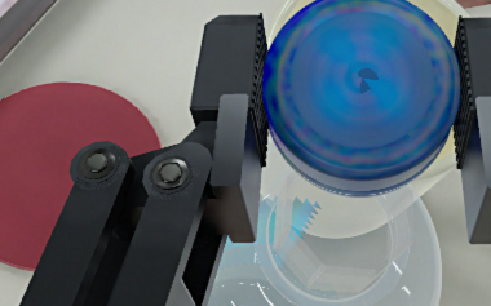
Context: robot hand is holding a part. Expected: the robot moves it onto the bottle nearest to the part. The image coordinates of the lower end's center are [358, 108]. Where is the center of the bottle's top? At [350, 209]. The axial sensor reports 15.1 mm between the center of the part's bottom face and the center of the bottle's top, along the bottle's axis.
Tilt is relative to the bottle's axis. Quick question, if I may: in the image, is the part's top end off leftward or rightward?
It is off 12° leftward.

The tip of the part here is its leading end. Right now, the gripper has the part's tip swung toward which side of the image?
Right
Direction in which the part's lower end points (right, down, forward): [-0.01, 0.29, 0.96]

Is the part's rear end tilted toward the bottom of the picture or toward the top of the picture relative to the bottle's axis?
Down

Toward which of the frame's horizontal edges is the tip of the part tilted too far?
Toward the top edge
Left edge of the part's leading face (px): [268, 104]
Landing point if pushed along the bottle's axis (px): [339, 142]

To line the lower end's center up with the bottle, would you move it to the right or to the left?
Right

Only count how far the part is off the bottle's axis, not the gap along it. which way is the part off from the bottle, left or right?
left

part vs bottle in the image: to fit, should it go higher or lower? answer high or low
low

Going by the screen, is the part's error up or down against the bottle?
The error is up on the screen.
